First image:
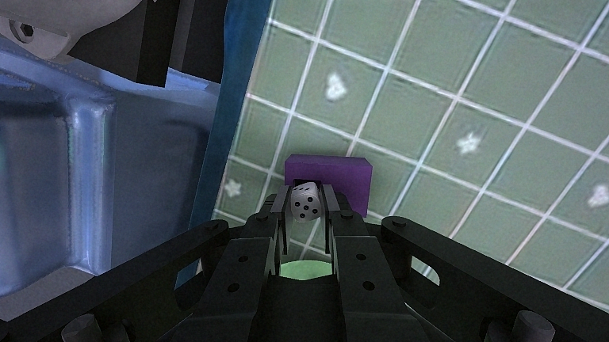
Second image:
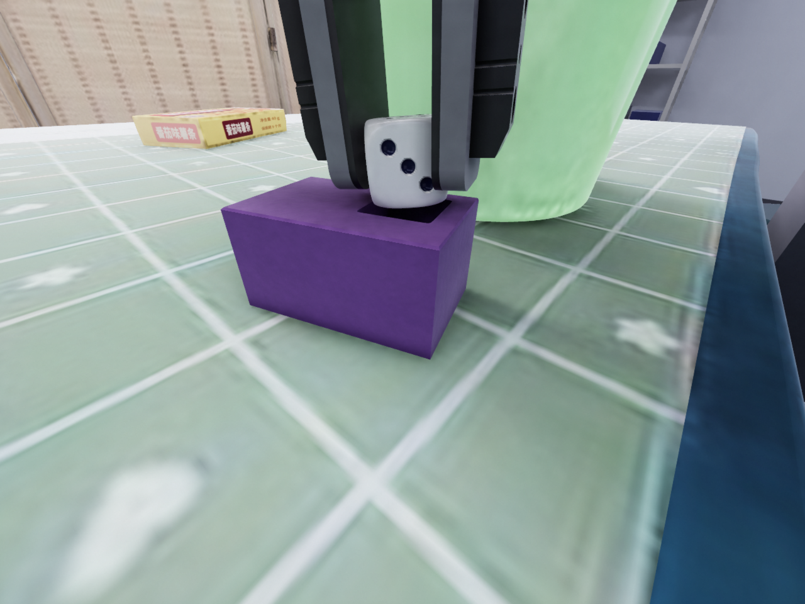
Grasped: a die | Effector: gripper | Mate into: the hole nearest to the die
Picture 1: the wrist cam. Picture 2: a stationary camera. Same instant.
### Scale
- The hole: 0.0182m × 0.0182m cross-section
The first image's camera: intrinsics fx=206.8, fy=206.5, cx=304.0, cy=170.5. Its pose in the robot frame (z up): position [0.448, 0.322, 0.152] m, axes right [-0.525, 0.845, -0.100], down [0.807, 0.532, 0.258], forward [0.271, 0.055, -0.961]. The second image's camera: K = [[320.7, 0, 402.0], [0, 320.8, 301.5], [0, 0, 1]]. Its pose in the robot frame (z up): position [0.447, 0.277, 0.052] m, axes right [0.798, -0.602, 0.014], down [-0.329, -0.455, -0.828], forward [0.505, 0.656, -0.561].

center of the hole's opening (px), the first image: (306, 193)
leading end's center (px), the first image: (306, 196)
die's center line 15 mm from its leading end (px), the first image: (306, 206)
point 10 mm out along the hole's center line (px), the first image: (305, 199)
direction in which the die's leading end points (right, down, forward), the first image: [0.01, -0.26, 0.96]
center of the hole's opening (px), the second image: (406, 205)
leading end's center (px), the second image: (409, 199)
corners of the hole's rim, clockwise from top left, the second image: (355, 211), (388, 192), (453, 200), (430, 223)
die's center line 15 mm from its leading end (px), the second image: (405, 129)
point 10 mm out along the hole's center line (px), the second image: (407, 161)
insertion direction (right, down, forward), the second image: [-0.01, 0.83, 0.56]
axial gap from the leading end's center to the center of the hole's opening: 1 mm
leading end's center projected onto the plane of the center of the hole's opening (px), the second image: (409, 204)
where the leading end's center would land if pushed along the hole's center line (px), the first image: (306, 195)
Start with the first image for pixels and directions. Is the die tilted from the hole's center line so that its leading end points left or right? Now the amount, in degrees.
left, 5°
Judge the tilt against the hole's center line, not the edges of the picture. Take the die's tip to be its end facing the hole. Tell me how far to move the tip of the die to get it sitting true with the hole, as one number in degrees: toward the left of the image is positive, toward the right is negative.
-5°
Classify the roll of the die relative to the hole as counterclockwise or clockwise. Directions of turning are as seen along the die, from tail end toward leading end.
counterclockwise
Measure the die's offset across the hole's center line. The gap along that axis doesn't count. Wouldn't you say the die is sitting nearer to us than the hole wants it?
No
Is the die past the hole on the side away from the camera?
Yes
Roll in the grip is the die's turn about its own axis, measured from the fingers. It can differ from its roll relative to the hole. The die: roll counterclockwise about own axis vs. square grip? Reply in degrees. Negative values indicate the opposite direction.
20
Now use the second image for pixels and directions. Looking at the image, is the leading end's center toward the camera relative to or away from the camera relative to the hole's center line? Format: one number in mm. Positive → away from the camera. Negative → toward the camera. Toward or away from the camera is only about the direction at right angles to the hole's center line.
1
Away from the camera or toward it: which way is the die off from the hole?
away
